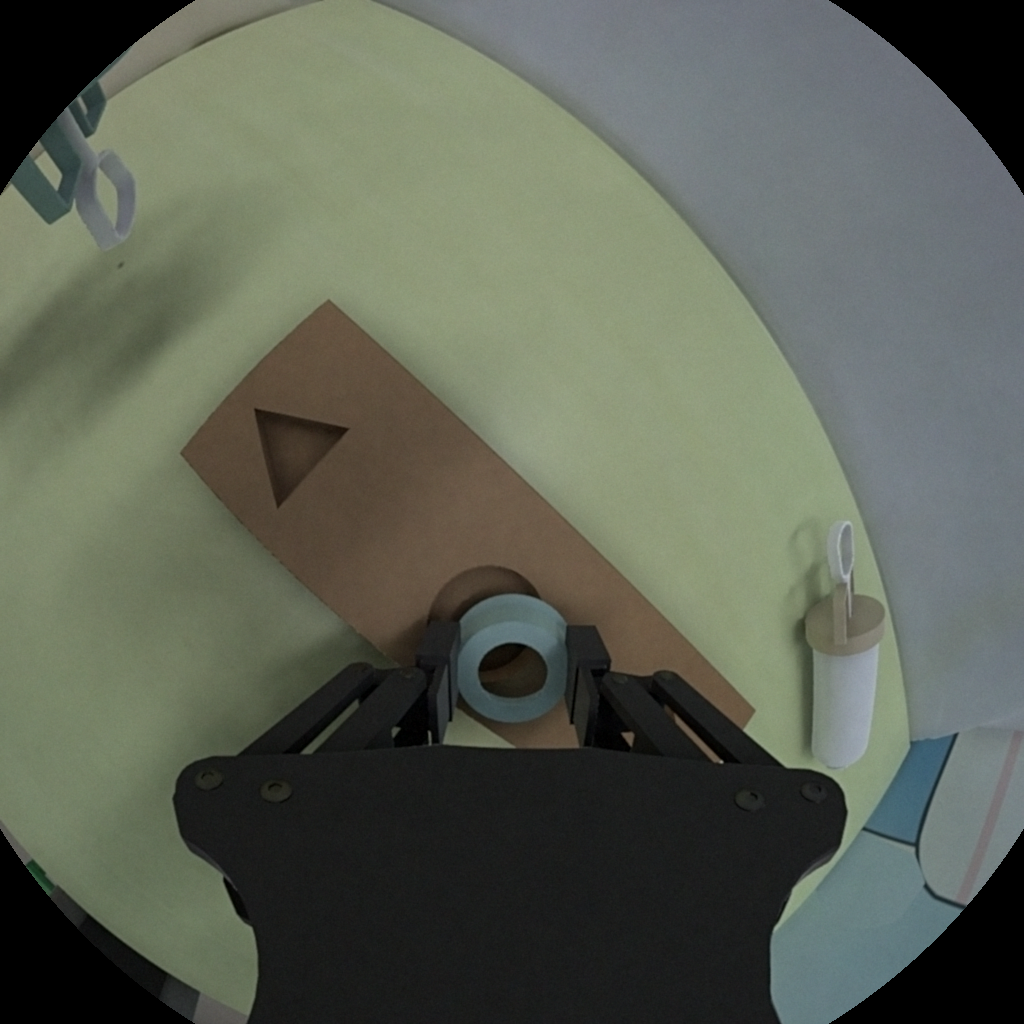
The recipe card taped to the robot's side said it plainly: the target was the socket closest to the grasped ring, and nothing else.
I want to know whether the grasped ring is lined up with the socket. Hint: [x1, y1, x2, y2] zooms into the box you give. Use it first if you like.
[320, 530, 570, 780]
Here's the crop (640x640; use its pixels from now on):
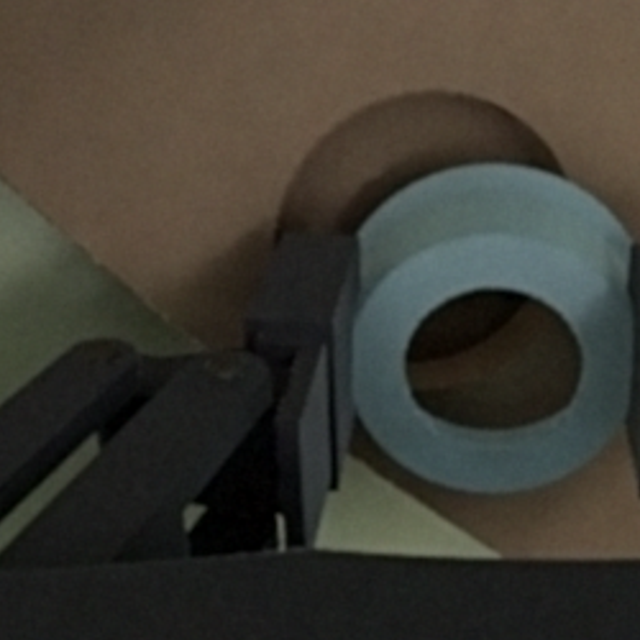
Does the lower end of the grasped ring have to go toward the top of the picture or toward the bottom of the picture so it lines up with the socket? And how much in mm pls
7.1 mm up
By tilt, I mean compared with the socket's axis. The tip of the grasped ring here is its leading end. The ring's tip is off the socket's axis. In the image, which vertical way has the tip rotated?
Up
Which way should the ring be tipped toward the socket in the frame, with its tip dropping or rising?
dropping
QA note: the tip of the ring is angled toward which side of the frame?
Right
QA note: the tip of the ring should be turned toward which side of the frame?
Left
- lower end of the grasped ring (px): (492, 314)
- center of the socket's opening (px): (430, 244)
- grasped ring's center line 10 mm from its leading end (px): (493, 349)
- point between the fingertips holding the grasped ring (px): (494, 324)
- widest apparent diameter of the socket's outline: 309 px
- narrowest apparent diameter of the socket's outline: 293 px
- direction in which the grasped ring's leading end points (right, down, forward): [-0.01, -0.04, 1.00]
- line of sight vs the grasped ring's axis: 22 degrees
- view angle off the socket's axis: 18 degrees
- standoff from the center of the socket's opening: 6.4 mm
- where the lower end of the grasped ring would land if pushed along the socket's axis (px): (478, 299)
